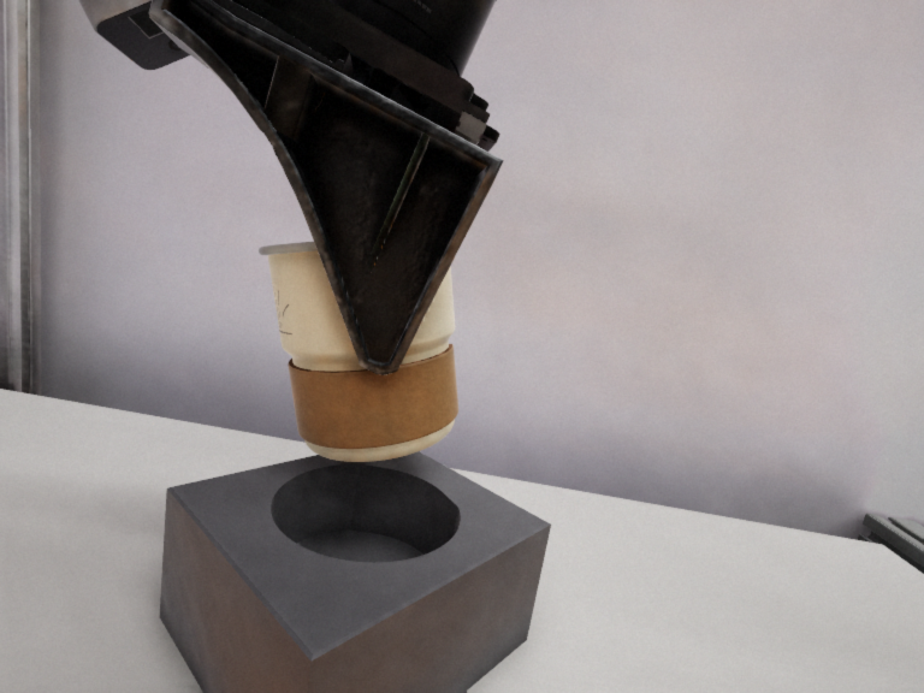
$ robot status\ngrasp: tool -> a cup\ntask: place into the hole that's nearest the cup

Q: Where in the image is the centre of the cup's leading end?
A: [381, 434]
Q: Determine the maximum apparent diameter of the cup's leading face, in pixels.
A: 143
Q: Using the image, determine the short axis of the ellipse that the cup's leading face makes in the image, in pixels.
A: 51
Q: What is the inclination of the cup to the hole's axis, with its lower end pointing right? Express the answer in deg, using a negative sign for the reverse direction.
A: +13.3
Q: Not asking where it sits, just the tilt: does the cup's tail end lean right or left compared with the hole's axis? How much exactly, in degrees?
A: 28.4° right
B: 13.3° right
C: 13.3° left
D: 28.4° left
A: C
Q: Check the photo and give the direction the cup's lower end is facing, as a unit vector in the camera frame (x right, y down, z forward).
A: [0.07, 0.98, 0.20]
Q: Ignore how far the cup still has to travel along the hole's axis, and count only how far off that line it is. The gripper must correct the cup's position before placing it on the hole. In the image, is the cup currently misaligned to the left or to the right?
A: To the right
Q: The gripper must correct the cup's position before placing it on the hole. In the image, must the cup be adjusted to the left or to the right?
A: To the left
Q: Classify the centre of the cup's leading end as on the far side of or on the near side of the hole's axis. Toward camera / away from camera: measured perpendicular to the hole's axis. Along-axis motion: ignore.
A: Far side
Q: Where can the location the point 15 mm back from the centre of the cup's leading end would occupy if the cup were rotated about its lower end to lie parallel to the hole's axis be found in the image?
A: [386, 402]
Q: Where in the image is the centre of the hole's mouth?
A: [369, 504]
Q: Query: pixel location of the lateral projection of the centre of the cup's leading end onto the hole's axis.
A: [375, 463]
